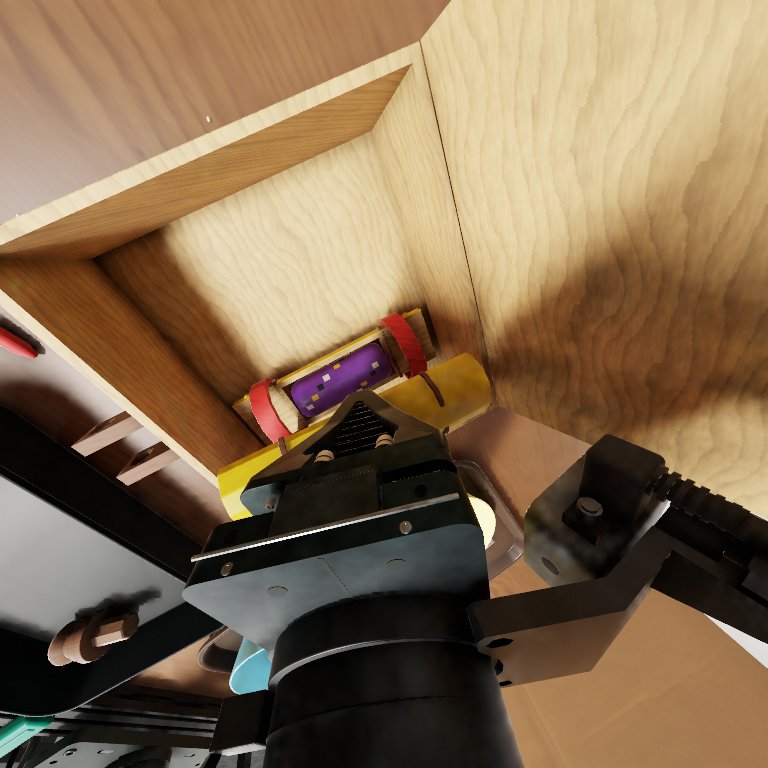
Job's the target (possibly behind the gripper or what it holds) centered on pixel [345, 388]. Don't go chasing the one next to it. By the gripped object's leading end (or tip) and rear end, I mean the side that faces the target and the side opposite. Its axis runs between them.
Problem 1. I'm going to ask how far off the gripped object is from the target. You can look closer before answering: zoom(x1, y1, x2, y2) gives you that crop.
zoom(260, 240, 600, 580)
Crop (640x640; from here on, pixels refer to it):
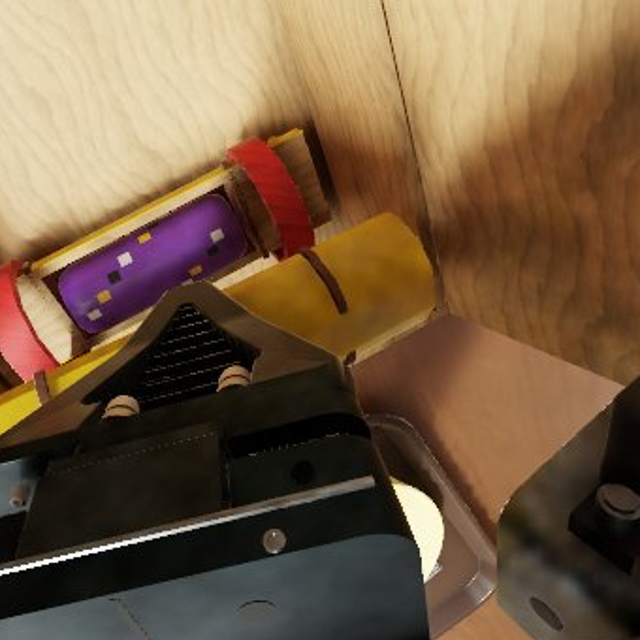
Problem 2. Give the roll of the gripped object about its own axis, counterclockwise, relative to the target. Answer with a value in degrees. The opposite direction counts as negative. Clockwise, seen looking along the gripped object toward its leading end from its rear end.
-7
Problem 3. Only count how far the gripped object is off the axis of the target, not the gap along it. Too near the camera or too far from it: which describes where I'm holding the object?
Too far from it.
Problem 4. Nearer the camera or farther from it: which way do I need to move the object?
Nearer the camera.
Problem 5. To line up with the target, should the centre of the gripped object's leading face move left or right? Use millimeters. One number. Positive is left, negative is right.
2.0
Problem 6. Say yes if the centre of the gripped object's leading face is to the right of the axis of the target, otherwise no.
Yes
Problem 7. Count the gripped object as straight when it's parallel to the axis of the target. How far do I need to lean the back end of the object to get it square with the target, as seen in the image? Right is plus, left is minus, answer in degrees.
-6°
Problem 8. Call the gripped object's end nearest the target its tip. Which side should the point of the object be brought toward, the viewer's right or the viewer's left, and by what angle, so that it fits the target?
The viewer's right, 6°
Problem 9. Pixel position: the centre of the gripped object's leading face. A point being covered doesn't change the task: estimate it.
[200, 360]
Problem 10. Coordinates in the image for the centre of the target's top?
[161, 278]
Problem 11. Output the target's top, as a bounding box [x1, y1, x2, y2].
[83, 232, 237, 326]
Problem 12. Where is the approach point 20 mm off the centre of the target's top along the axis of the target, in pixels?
[171, 303]
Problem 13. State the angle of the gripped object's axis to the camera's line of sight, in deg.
39
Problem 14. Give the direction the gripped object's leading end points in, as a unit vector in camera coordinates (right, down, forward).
[-0.39, -0.40, 0.83]
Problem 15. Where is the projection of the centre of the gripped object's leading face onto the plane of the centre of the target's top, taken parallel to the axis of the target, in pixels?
[176, 301]
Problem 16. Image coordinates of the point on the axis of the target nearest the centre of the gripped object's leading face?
[183, 334]
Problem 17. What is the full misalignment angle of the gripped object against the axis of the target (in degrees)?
6
